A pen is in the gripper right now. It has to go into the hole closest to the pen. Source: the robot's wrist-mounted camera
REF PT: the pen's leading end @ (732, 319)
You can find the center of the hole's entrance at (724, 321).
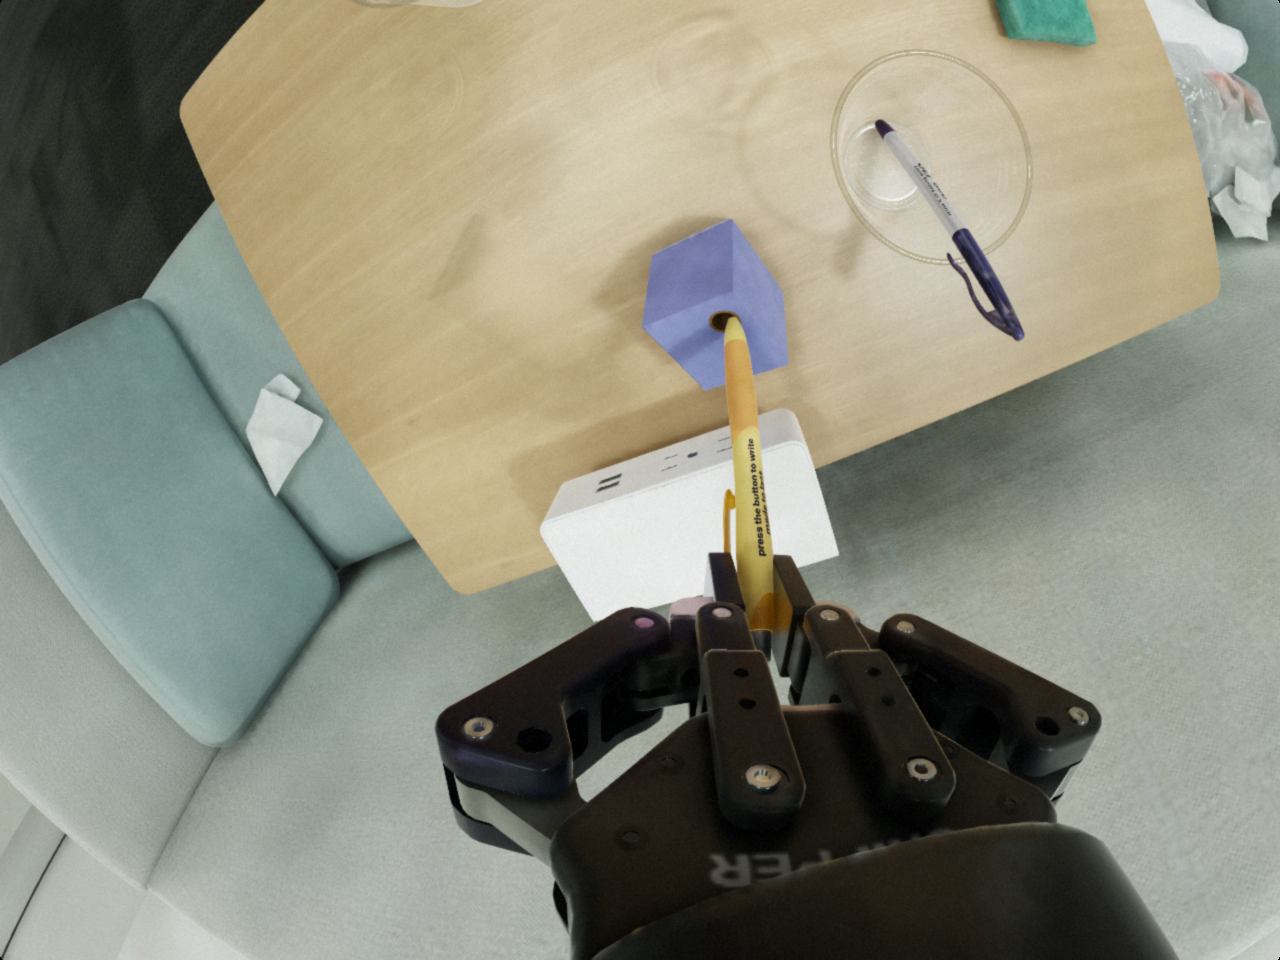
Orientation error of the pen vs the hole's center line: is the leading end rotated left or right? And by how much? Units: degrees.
left, 5°

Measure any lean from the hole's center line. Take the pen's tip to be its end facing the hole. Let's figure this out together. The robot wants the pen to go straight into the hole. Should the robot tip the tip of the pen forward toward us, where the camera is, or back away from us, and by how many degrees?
Forward toward us, 4 degrees.

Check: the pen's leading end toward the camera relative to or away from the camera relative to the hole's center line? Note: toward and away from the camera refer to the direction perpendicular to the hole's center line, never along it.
toward

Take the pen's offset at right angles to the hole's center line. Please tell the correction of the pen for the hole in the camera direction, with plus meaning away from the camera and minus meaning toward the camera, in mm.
+2.9 mm
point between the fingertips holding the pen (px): (745, 581)
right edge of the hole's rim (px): (737, 322)
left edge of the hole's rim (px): (711, 321)
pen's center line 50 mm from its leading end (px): (742, 414)
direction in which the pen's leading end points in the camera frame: [0.03, -0.86, 0.51]
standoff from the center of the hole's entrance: 1.5 mm
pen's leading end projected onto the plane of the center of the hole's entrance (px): (732, 317)
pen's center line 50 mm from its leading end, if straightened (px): (731, 419)
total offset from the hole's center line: 4.4 mm
